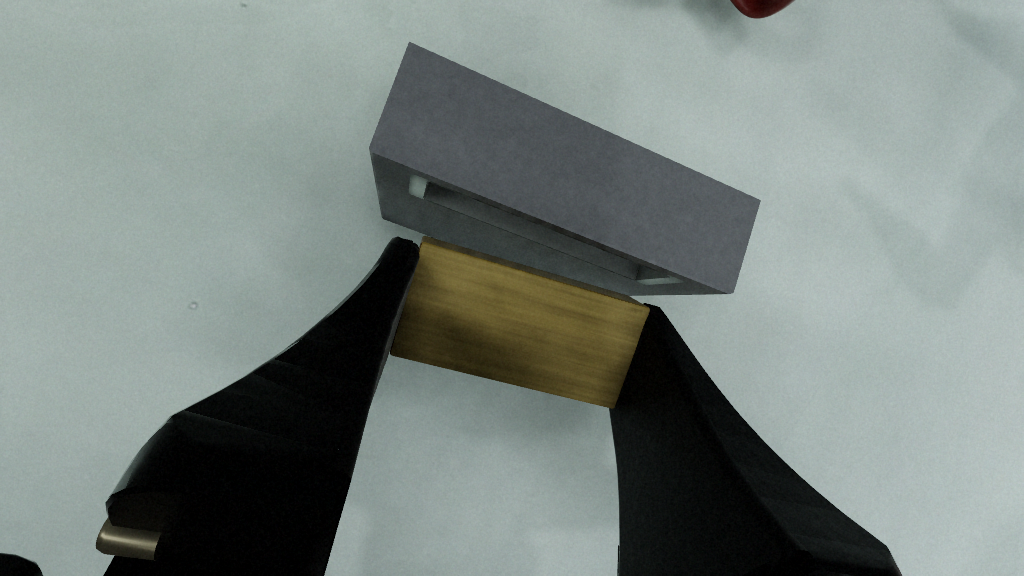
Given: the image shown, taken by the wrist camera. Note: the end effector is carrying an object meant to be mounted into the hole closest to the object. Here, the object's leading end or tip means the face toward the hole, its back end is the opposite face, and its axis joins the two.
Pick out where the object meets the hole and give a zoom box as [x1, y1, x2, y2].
[290, 20, 740, 470]
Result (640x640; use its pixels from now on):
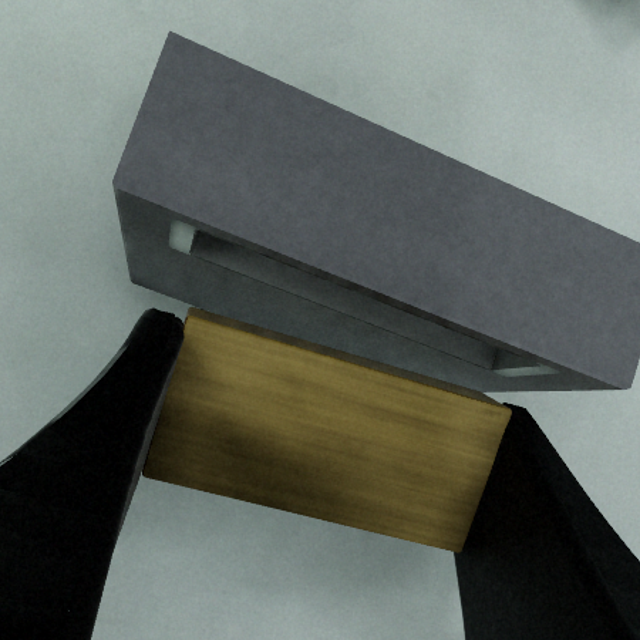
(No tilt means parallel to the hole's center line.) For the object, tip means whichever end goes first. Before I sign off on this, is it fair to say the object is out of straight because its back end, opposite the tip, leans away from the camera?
Yes
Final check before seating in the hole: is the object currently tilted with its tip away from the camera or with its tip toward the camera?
It is tilted with its tip 14° toward the camera.
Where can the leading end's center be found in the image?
(350, 357)
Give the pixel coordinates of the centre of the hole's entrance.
(361, 308)
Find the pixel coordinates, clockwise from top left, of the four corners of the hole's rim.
(195, 228), (542, 366), (491, 370), (188, 253)
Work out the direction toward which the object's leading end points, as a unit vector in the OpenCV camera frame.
[0.30, -0.94, -0.15]
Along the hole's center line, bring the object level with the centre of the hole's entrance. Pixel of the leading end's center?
(365, 311)
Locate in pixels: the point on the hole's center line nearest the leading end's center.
(346, 354)
